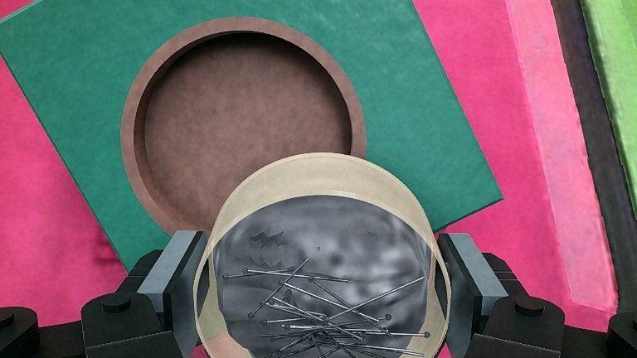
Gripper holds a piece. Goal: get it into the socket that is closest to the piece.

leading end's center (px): (322, 256)
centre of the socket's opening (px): (243, 143)
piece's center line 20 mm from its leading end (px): (322, 298)
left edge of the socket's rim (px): (133, 143)
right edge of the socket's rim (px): (353, 143)
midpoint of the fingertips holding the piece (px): (322, 272)
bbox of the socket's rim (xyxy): [133, 30, 353, 249]
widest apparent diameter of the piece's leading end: 222 px
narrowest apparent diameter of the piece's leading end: 196 px
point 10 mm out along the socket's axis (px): (238, 147)
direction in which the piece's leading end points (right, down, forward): [0.01, -0.36, 0.93]

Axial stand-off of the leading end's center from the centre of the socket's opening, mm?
Unclear from nearly end-on: about 8 to 26 mm. A look from the side would help.
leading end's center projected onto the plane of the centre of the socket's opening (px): (322, 244)
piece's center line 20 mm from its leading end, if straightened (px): (321, 282)

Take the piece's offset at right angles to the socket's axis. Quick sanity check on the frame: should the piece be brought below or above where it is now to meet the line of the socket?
Above

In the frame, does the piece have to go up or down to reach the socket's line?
It has to go up in the frame.

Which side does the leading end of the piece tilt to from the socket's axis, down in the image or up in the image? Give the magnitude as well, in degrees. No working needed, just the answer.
11° up

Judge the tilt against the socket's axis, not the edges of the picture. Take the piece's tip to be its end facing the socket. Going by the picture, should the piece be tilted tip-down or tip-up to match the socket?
tip-down
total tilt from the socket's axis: 11°
